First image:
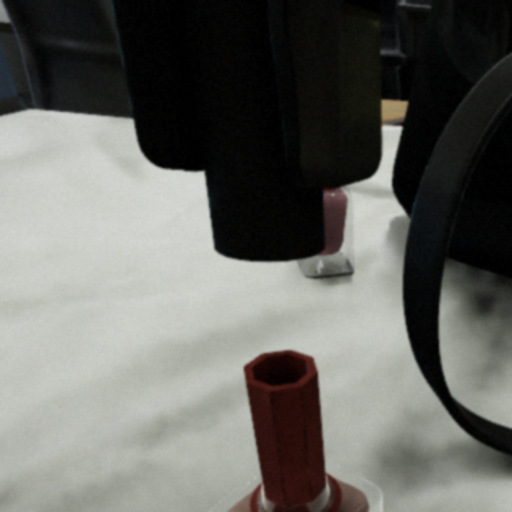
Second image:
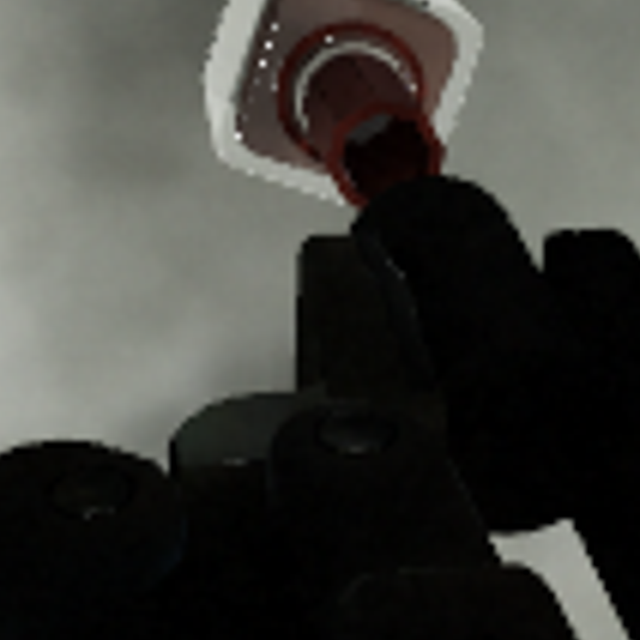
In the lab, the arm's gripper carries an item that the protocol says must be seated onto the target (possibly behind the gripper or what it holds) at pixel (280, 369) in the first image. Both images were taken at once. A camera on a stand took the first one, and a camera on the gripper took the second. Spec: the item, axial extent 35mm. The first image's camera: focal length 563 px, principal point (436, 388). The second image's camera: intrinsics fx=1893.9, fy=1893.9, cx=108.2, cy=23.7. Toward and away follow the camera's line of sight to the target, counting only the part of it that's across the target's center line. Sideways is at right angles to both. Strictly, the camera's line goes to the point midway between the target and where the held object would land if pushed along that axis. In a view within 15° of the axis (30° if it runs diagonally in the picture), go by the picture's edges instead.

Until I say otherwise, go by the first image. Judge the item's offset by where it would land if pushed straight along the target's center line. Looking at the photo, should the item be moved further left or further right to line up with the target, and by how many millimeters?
Further left, 0.8 mm

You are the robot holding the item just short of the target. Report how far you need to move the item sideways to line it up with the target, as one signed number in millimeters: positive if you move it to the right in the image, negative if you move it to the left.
-0.8 mm

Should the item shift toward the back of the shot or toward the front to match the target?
Toward the front

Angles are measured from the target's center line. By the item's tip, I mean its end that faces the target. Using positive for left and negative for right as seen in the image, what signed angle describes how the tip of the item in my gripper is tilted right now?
1.9°

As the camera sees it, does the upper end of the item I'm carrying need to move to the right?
No

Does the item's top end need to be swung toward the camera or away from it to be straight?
The top end needs to be swung toward the camera.

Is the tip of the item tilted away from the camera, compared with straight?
No
